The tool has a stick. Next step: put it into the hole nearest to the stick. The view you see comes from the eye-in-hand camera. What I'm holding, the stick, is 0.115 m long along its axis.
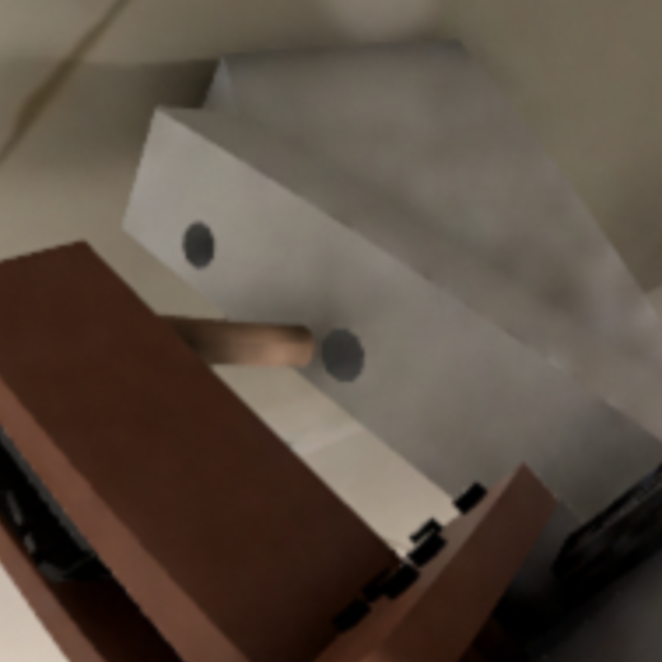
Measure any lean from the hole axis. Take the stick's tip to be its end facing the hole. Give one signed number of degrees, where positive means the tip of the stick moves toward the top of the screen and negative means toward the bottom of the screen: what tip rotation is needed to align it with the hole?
13

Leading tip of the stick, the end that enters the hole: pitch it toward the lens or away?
Away

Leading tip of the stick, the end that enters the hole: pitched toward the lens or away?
Toward the lens

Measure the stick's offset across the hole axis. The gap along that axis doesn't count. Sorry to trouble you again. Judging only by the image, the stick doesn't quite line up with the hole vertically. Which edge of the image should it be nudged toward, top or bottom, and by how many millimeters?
Bottom, 3 mm

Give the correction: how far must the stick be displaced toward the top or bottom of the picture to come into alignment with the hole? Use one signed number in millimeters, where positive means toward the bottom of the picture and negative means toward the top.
+3 mm

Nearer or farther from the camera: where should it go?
nearer
